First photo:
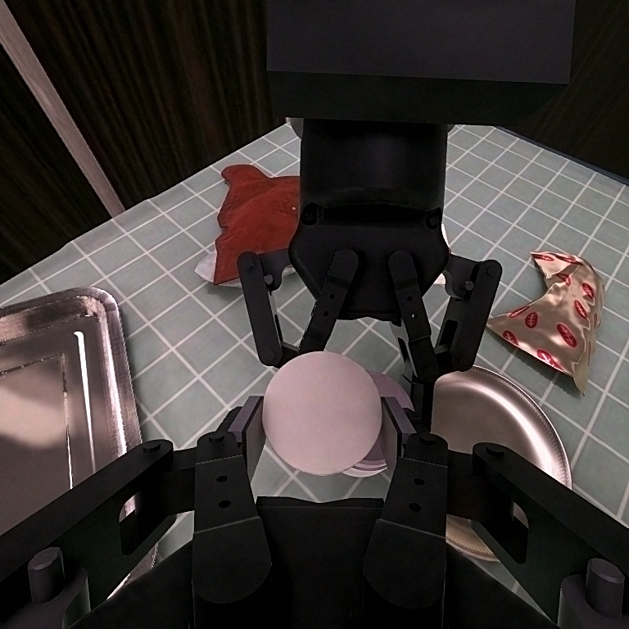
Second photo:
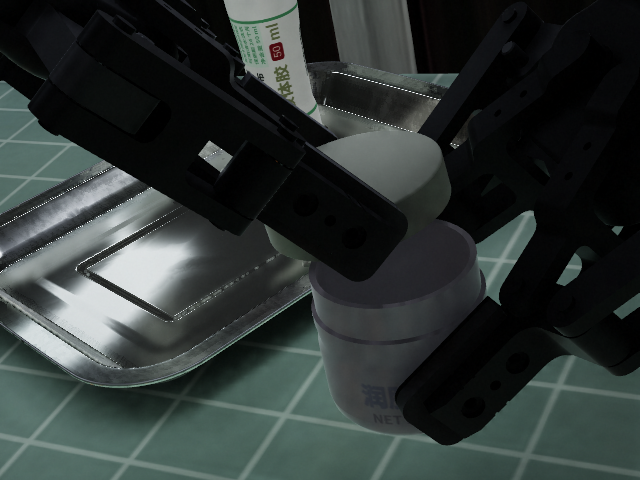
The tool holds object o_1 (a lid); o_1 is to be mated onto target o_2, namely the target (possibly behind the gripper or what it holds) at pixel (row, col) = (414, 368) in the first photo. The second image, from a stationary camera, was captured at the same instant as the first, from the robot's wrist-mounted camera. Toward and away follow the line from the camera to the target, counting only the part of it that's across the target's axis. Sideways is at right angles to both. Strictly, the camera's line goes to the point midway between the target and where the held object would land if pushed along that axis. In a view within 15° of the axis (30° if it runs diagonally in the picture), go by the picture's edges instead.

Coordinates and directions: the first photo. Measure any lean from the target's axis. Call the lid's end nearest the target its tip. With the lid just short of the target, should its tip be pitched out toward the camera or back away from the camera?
Out toward the camera
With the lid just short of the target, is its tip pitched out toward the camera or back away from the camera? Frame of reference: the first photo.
Back away from the camera
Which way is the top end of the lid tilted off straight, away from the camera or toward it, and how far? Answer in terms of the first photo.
Toward the camera, 6 degrees
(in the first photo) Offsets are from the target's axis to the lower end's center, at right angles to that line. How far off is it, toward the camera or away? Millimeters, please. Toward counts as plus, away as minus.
+10.8 mm
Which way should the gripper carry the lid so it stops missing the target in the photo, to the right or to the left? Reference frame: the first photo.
It should carry it to the right.
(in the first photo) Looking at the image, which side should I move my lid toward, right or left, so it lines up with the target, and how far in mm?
Right, 20.0 mm
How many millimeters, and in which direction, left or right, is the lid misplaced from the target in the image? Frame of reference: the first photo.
20.0 mm, left
